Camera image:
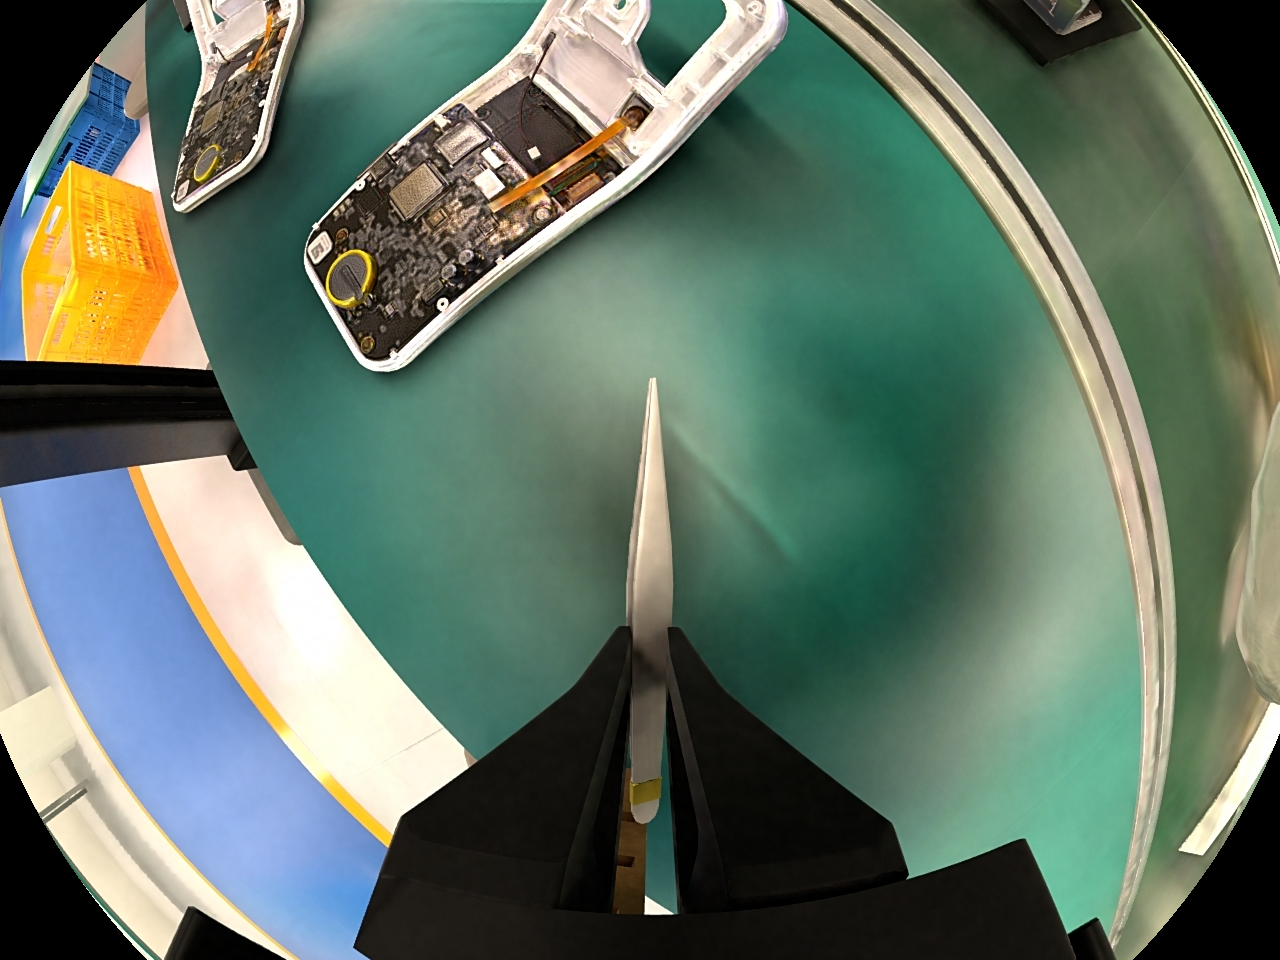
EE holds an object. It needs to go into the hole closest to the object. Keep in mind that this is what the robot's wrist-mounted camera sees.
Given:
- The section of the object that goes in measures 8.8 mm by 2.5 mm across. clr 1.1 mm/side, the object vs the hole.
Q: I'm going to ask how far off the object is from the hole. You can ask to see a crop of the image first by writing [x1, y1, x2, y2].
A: [550, 740, 730, 920]
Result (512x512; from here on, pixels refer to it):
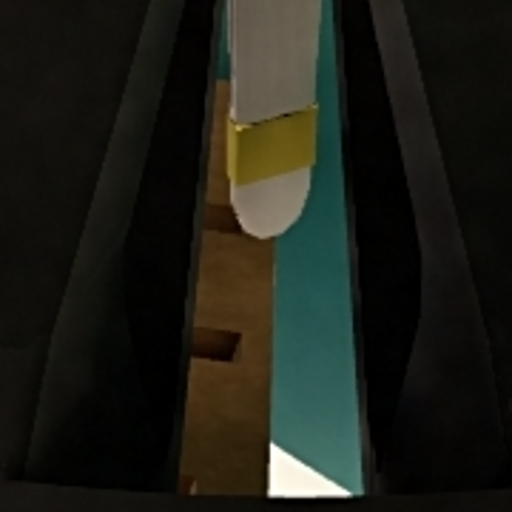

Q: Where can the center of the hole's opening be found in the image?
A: (191, 341)

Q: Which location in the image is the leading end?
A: (269, 229)

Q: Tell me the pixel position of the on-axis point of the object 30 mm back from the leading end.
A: (271, 30)

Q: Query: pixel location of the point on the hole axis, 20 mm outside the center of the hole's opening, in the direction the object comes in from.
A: (226, 234)

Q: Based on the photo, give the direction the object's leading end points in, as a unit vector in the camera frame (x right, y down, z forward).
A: [0.00, 0.99, 0.14]

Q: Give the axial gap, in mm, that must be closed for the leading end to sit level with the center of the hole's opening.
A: 16.8 mm

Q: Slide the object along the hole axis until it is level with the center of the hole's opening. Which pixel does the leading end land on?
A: (238, 317)

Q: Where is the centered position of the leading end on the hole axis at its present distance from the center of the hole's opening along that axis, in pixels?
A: (220, 252)

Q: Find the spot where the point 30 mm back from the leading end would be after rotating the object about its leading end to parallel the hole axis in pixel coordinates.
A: (335, 31)

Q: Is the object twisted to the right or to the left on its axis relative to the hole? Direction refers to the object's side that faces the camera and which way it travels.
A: Right

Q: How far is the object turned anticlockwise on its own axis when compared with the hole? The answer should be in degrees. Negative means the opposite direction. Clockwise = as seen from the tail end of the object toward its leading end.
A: 25

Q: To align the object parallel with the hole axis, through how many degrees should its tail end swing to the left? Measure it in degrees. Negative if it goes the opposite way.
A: -11

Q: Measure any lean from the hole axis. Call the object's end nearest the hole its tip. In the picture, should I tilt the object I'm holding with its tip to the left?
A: Yes

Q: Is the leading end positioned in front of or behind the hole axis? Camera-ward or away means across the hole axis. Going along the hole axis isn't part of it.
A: Behind

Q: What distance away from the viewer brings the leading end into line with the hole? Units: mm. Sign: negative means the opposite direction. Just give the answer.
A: -5.5

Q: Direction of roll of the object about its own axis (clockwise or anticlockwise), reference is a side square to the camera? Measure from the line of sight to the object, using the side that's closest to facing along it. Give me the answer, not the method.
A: Anticlockwise
